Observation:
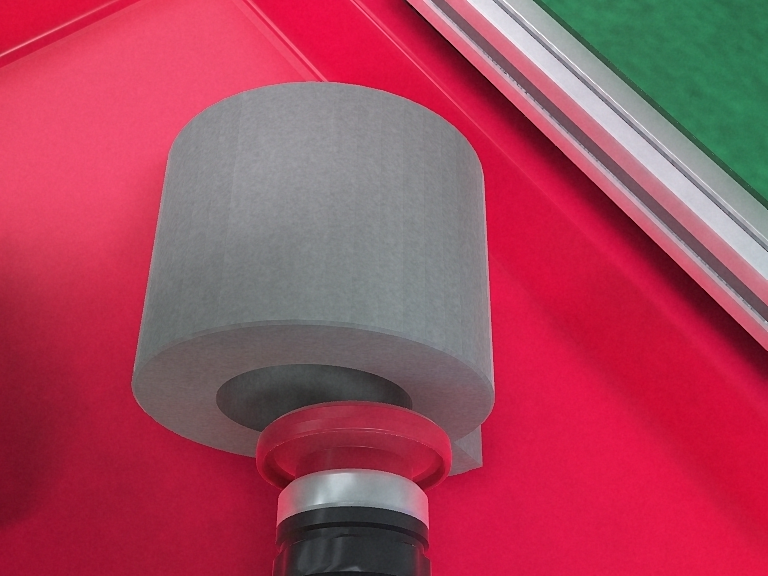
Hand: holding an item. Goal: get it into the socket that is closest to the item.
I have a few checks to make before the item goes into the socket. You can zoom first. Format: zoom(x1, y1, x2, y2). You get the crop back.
zoom(150, 146, 580, 576)
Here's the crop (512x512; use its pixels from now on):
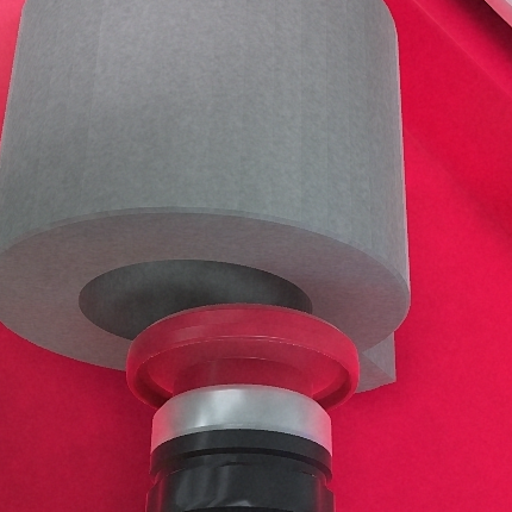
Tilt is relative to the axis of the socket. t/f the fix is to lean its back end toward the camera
false
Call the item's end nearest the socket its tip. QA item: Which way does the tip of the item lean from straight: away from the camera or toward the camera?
The tip leans 3° away from the camera.
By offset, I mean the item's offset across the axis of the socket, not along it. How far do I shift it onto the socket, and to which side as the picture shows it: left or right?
8.5 mm to the left
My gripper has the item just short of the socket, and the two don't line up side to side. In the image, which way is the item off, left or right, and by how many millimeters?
Right, 8.5 mm
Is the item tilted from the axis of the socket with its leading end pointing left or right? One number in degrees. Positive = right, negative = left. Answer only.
-1
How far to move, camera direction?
2.0 mm away from the camera.
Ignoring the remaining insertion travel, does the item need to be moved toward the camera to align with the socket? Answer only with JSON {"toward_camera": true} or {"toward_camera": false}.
{"toward_camera": false}
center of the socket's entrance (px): (196, 309)
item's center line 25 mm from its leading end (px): (240, 486)
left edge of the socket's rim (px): (78, 304)
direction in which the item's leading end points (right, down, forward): [0.00, -0.84, 0.55]
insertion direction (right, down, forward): [0.01, -0.87, 0.50]
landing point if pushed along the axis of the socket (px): (244, 306)
